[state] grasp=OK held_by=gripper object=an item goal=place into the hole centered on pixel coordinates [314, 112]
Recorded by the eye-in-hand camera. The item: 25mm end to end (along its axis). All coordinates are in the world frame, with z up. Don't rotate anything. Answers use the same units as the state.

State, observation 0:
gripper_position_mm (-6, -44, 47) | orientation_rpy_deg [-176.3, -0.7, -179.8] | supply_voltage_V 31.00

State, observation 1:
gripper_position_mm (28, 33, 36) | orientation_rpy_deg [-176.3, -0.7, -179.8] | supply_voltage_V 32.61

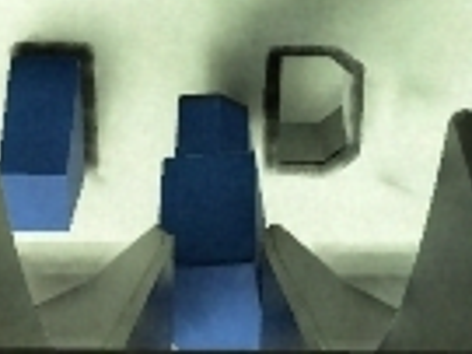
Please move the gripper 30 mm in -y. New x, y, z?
(28, 3, 36)
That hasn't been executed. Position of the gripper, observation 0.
(-6, -44, 47)
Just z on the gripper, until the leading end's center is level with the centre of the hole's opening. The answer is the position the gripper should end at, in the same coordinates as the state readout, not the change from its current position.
(28, 33, 31)
